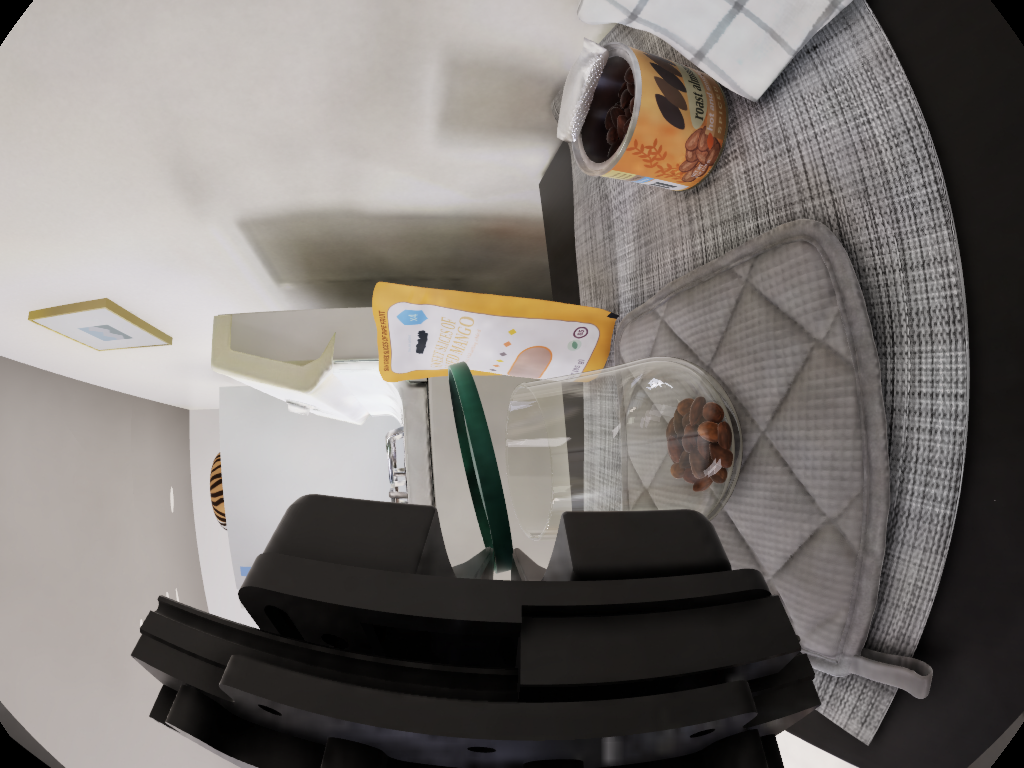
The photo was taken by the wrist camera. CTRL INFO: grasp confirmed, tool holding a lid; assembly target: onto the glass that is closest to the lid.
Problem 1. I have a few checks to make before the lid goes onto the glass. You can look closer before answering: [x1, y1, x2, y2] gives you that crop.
[370, 260, 730, 620]
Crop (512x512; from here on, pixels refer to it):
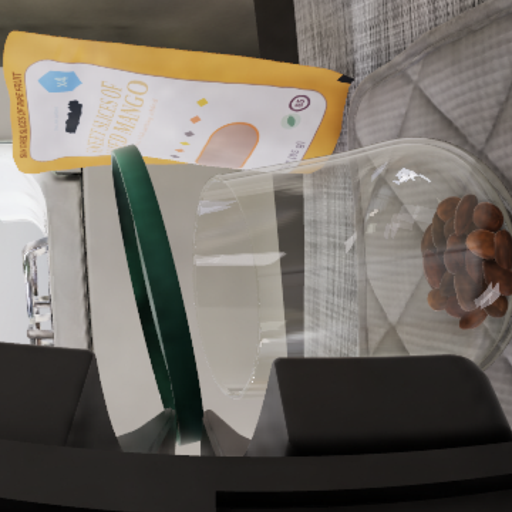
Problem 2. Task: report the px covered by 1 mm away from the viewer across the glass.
0.9
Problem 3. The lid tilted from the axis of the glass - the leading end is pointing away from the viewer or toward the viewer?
toward
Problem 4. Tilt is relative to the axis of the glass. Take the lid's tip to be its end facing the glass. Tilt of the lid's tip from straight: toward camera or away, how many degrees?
Toward, 6°
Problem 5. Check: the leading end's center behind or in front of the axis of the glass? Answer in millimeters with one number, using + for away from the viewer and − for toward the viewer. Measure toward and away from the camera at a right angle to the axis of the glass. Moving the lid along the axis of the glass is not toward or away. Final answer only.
-3.9
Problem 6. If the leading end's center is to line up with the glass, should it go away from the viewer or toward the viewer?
away
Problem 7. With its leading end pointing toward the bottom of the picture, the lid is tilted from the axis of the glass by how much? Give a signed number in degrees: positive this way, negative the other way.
-8
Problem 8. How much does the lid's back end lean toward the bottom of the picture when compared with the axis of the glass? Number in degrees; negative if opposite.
8
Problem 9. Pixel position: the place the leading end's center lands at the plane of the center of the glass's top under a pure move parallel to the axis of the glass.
(222, 287)
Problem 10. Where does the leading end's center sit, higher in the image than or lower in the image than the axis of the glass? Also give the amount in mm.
lower, 0.2 mm
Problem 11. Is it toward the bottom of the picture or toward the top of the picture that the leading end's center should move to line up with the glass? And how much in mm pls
up, 0.2 mm
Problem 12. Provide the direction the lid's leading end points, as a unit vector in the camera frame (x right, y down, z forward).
[0.96, -0.19, 0.19]
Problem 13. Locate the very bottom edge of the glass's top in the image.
(229, 399)
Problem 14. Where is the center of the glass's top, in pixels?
(219, 287)
